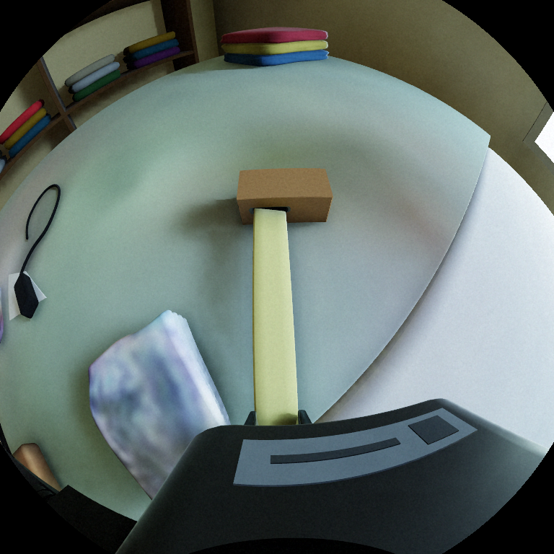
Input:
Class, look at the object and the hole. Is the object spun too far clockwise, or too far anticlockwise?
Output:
clockwise
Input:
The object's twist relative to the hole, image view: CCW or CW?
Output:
CW
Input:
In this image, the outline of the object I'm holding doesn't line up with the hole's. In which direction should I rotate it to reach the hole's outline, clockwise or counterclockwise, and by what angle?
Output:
Counterclockwise, 12°.
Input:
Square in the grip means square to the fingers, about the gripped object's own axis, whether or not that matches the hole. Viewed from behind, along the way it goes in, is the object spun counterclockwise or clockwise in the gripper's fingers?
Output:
clockwise
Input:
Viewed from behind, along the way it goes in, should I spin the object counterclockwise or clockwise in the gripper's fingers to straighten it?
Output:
counterclockwise
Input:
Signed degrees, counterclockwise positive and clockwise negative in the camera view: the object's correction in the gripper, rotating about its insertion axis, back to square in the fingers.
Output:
12°
